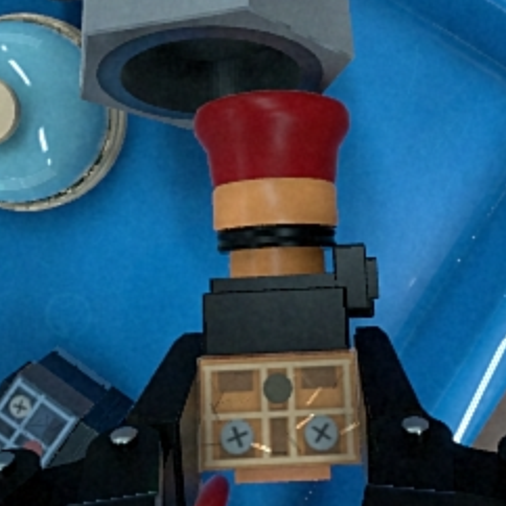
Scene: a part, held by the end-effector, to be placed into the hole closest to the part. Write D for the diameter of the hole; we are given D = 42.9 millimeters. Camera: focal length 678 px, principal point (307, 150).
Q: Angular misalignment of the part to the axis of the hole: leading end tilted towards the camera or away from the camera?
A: Towards

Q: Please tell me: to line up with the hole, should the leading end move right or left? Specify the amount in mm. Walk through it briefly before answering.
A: Leading end at (271, 107), hole at (212, 80)
Gap along the axis ≈ 5.1 mm
Pushed straight in, it lands at (270, 88)
Its miss has a component of 57.6 px right
Scale that way ≈ 4.11 px/mm
Offset = 57.6 / 4.11 = 14.0 mm
So: Left, 14.0 mm

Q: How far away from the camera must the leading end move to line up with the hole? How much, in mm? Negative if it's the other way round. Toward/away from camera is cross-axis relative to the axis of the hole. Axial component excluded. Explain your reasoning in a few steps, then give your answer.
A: Leading end at (271, 107), hole at (212, 80)
Gap along the axis ≈ 5.1 mm
Pushed straight in, it lands at (270, 88)
Its miss has a component of 9.8 px away from the camera
Scale that way ≈ 1.68 px/mm
Offset = 9.8 / 1.68 = 5.8 mm
So: -5.8

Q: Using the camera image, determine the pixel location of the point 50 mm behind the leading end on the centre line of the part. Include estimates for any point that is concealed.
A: (279, 315)

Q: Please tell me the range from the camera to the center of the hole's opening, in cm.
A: 16.5 cm

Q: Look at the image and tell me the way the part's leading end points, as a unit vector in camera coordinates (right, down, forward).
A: [-0.05, -0.98, 0.21]

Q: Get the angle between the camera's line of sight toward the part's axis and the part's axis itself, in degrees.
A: 74 degrees

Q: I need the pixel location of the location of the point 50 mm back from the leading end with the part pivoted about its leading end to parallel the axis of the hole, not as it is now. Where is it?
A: (283, 314)
